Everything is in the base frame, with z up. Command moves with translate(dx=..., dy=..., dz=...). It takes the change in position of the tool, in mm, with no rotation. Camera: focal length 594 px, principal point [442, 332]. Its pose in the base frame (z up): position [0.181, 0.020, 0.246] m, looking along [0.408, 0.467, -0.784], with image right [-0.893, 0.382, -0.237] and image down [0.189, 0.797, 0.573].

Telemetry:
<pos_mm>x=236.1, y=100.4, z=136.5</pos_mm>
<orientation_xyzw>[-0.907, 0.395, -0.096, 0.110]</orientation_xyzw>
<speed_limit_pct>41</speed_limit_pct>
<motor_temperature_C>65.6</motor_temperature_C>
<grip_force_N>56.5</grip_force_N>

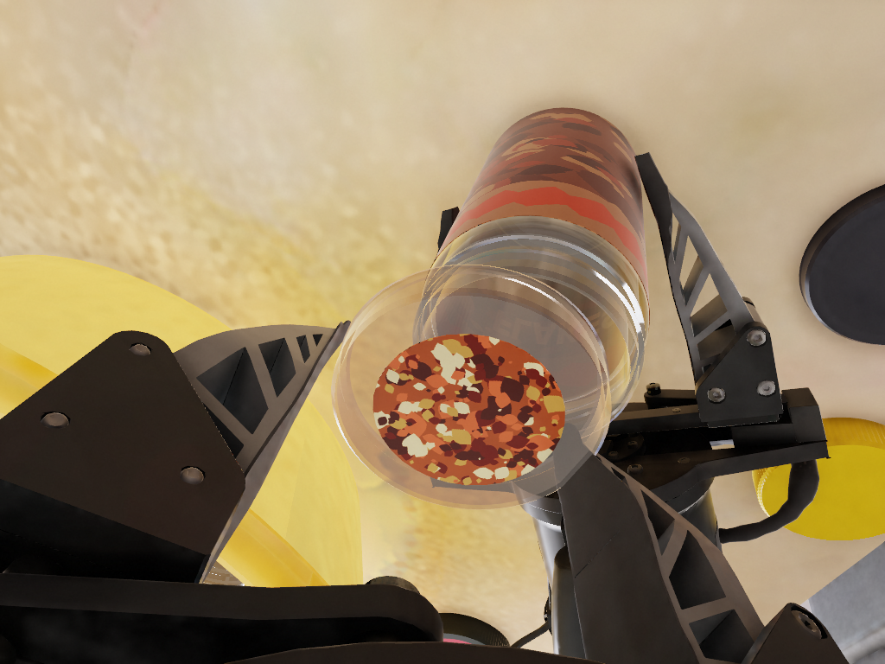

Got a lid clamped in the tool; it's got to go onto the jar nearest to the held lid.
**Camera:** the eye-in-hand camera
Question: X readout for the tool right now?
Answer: 236.1
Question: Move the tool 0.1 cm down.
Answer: translate(dx=0.0, dy=0.0, dz=-1.0)
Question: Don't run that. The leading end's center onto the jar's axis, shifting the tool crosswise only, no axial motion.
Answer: translate(dx=-9.7, dy=4.9, dz=0.0)
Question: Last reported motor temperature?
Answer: 65.6 C
